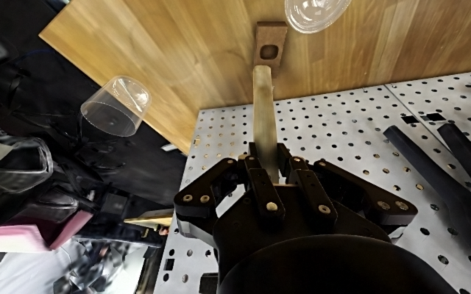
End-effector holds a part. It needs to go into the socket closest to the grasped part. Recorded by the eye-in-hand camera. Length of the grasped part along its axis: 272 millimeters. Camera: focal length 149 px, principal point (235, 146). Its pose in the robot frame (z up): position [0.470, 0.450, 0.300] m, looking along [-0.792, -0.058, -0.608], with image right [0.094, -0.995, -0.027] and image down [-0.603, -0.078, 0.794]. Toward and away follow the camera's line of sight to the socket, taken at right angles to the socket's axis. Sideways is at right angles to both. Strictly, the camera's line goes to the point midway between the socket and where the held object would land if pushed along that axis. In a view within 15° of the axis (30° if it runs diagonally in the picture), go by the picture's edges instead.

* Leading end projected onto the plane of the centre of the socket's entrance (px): (260, 61)

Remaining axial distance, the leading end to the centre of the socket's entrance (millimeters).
Hard to tell at this size: probably 9 to 40 mm. A closer look would help.

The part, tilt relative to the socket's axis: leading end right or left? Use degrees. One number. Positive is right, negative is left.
5

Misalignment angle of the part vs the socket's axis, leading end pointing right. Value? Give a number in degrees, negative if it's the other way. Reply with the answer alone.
5

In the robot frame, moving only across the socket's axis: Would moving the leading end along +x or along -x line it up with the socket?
+x
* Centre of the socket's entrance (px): (268, 52)
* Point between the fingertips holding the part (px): (265, 150)

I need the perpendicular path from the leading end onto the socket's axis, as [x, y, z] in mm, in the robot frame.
[15.5, -11.2, 0.0]
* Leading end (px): (261, 70)

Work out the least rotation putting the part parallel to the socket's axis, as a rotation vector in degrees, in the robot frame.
[1, 10, 0]

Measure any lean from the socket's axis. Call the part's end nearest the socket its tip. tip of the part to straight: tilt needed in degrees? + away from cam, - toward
+9°
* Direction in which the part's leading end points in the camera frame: [0.05, -0.89, 0.46]

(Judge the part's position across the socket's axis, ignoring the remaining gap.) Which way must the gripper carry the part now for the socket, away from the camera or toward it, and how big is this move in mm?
Toward the camera, 8.8 mm.

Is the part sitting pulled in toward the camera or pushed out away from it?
Pushed out away from the camera, 8.8 mm.
